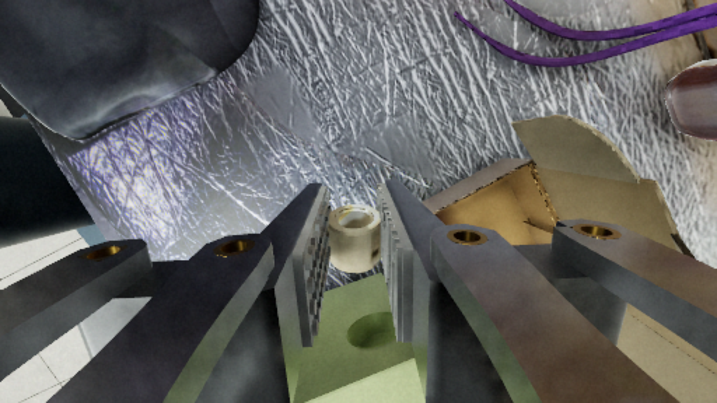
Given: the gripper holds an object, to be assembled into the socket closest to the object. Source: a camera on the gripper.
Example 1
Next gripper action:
Swing the object's rear end 11 degrees to the left and 22 degrees further from the camera, pivoting on its leading end. Move the object 0.0049 m further from the camera. Then push it straight in.
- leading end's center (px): (355, 255)
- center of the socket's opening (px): (374, 328)
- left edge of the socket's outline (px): (346, 337)
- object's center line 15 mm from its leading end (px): (354, 221)
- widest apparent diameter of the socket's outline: 59 px
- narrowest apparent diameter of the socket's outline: 34 px
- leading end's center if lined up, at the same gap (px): (353, 252)
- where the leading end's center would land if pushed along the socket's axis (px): (377, 335)
